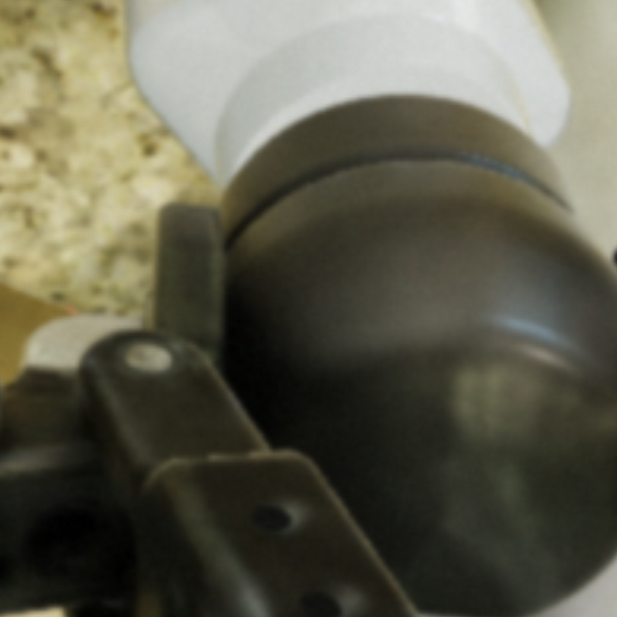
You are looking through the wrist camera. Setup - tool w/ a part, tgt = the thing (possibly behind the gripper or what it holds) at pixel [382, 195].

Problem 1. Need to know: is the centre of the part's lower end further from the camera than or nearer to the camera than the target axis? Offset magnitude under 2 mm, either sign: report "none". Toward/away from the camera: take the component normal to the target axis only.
none

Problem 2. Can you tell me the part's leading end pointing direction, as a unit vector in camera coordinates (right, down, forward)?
[0.04, -0.49, 0.87]

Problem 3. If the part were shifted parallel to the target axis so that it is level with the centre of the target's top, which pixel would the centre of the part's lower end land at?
(376, 195)

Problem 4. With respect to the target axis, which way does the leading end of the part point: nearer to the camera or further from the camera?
Further

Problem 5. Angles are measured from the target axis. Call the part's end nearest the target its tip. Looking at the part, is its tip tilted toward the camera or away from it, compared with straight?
away

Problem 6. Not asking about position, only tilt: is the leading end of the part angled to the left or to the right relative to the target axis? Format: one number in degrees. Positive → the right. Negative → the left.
3

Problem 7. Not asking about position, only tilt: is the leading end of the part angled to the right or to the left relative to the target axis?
Right

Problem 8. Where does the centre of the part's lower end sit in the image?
(391, 253)

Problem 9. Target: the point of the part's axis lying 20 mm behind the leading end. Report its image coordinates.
(410, 356)

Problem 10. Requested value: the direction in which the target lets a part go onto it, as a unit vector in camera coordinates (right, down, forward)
[-0.05, -0.61, 0.79]
